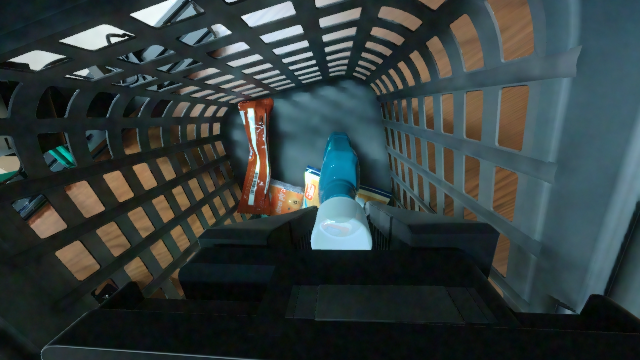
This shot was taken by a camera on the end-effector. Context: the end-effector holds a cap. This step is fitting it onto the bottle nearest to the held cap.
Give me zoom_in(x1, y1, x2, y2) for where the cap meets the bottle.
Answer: zoom_in(300, 160, 410, 270)
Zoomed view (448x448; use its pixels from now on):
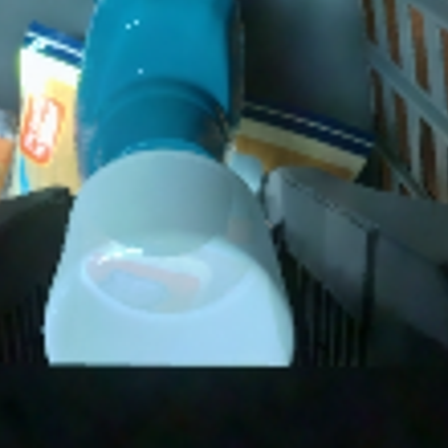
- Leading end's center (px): (165, 238)
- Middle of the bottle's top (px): (163, 202)
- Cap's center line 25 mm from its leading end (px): (167, 339)
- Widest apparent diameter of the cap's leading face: 204 px
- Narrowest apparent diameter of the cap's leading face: 174 px
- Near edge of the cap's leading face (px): (160, 146)
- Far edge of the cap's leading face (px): (169, 321)
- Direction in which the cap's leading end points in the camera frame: [0.08, -0.37, 0.93]
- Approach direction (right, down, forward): [0.07, -0.37, 0.93]
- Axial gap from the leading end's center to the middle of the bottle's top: 20.4 mm
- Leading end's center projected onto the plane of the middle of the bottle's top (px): (162, 178)

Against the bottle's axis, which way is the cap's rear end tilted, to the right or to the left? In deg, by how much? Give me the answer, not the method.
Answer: Left, 1°

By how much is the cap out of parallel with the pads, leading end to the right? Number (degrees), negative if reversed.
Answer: -1

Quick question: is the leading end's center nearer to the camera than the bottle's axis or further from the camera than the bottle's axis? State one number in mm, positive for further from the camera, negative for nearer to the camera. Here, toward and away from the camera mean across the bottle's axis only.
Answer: -5.1
